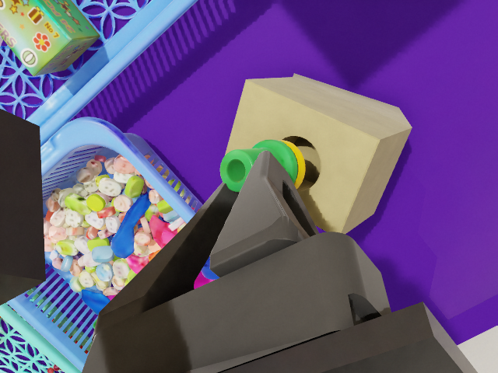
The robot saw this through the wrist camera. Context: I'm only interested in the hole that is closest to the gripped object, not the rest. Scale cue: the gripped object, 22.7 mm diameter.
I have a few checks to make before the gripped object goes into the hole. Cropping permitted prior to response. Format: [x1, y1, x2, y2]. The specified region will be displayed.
[230, 80, 390, 240]
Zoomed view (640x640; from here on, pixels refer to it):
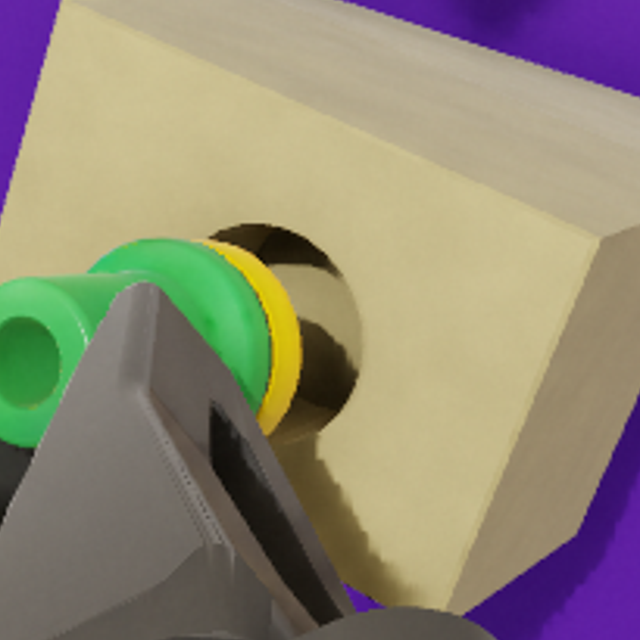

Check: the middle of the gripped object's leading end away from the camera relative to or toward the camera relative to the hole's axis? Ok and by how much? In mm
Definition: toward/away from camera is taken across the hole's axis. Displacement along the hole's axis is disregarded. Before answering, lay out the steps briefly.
Leading end at (206, 350), hole at (260, 335)
Gap along the axis ≈ 15.8 mm
Pushed straight in, it lands at (279, 325)
Its miss has a component of 21.7 px toward the camera
Scale that way ≈ 7.96 px/mm
Offset = 21.7 / 7.96 = 2.7 mm
Answer: 2.7 mm toward

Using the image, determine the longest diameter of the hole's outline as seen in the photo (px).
224

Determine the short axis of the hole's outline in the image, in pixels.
193

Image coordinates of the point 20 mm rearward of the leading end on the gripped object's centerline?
(94, 358)

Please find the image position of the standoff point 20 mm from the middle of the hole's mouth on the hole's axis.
(164, 368)

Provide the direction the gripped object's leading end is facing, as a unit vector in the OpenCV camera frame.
[0.58, -0.07, 0.81]

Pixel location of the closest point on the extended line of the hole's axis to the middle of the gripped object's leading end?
(186, 360)
